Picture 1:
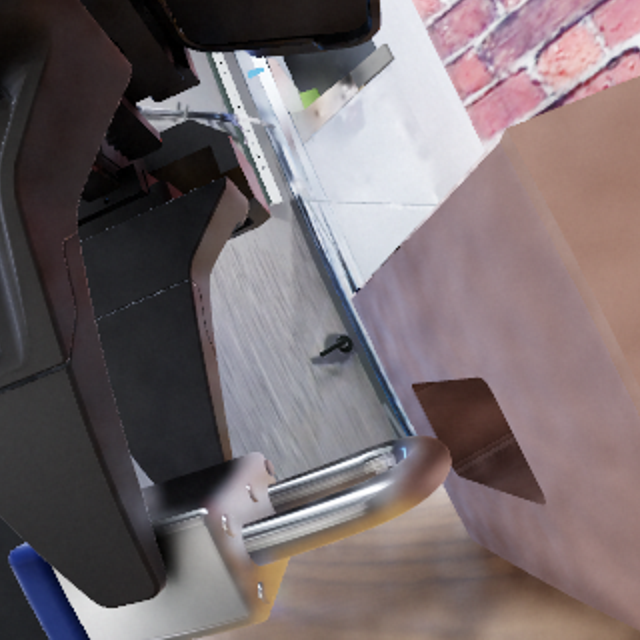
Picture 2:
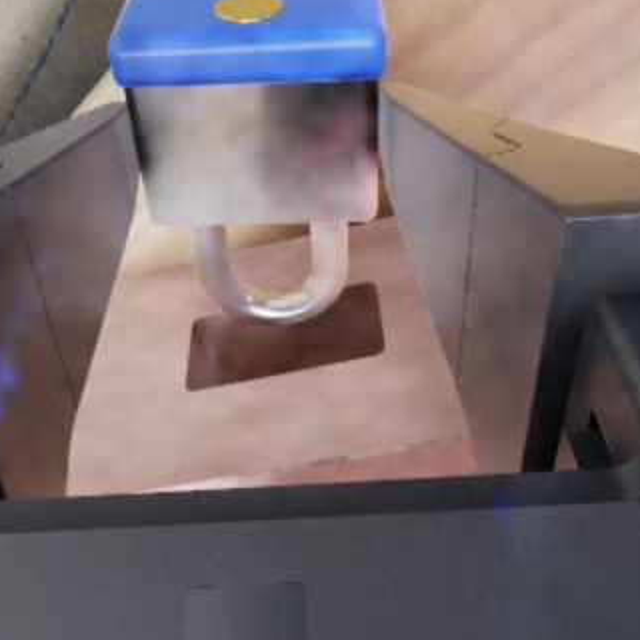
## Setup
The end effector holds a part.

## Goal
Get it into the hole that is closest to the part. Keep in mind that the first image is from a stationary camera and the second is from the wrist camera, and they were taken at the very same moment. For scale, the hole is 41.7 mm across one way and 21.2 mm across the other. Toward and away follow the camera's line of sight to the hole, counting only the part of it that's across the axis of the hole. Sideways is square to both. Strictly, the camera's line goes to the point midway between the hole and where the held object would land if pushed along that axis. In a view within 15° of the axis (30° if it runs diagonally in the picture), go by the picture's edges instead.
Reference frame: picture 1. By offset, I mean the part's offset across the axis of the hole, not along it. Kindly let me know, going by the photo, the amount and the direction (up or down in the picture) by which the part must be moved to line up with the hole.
Up, 1 mm

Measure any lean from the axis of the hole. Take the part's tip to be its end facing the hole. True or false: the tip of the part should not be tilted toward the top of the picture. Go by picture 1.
False

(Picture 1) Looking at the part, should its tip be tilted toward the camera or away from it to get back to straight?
away
